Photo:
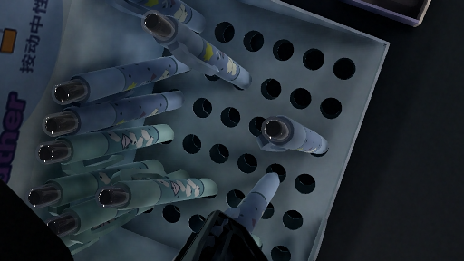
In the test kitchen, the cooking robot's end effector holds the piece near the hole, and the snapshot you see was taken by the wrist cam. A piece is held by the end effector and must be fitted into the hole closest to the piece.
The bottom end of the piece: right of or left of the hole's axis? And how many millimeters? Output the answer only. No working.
0 mm

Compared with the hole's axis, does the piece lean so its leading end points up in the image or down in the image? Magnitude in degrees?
2° up

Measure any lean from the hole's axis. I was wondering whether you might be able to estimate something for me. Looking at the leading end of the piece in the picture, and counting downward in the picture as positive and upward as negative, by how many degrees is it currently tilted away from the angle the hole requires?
-2°

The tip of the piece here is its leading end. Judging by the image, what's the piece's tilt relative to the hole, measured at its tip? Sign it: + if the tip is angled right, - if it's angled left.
3°

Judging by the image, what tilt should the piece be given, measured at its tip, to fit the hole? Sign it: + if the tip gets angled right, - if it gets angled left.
-3°

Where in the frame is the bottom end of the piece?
(275, 174)

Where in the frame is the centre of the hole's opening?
(275, 173)

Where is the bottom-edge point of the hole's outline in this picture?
(275, 184)

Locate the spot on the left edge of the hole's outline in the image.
(265, 173)

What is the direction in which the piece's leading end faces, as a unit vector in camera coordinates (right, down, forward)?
[0.27, -0.17, 0.95]

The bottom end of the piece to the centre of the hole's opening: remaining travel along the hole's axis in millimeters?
Unclear when looking along the axis: about 0 to 19 mm. A side view would settle it.

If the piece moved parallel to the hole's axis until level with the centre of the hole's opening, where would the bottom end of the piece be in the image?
(276, 173)
